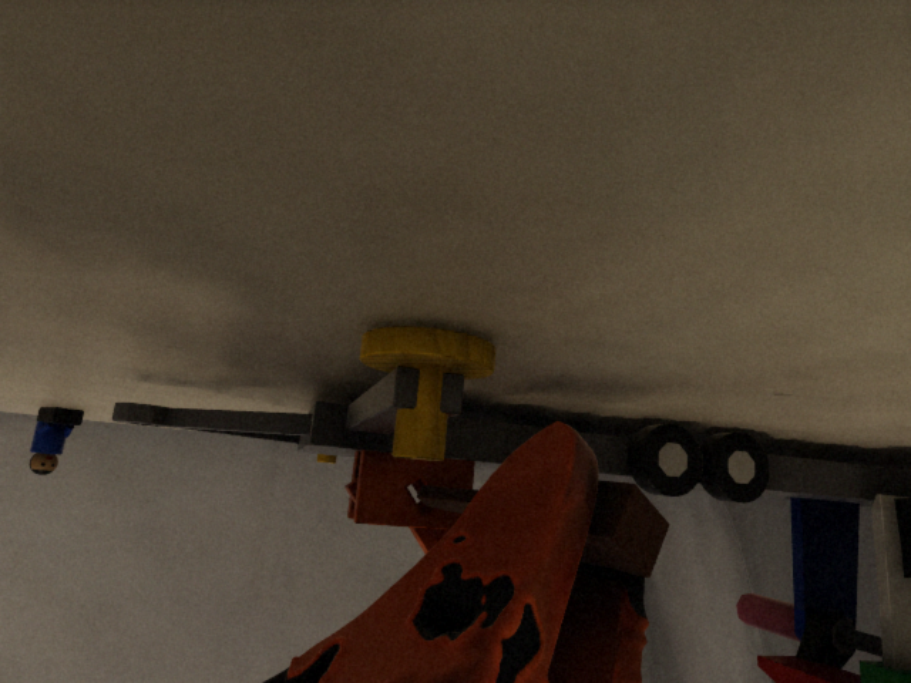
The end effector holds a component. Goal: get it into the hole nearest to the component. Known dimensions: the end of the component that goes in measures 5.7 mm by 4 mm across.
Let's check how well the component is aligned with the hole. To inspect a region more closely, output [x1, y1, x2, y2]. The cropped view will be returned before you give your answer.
[390, 440, 540, 590]
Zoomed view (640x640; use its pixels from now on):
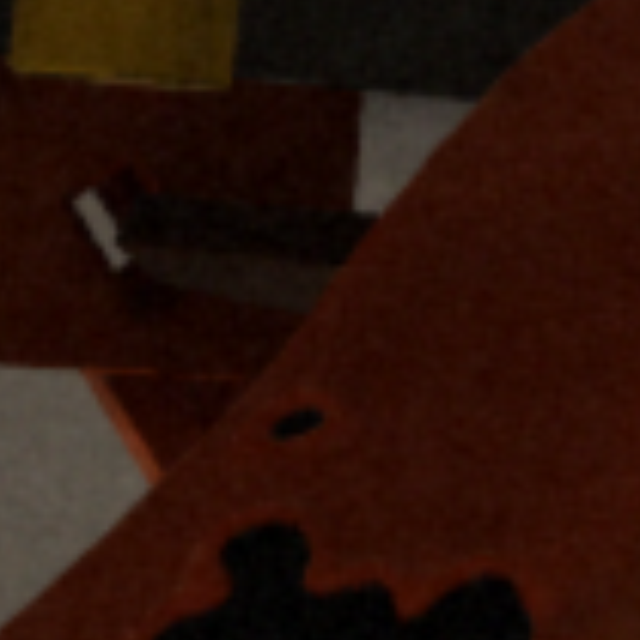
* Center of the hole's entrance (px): (137, 238)
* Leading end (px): (148, 237)
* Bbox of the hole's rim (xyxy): [72, 161, 202, 316]
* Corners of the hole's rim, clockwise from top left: (72, 202), (133, 161), (202, 274), (142, 316)
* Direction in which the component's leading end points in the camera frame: [-0.61, 0.10, 0.78]
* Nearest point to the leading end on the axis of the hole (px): (145, 239)
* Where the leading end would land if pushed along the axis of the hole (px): (141, 236)

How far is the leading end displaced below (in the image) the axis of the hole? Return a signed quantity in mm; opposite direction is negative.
0

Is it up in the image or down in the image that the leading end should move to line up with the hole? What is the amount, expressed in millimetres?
0 mm

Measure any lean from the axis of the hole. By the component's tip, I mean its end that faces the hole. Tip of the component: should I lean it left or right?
Right.

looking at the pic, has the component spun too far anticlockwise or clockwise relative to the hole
anticlockwise

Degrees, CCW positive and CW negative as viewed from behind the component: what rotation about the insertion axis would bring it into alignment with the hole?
-20°

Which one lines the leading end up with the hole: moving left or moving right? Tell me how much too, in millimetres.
0 mm

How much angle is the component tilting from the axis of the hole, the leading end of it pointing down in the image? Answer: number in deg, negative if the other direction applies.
-4
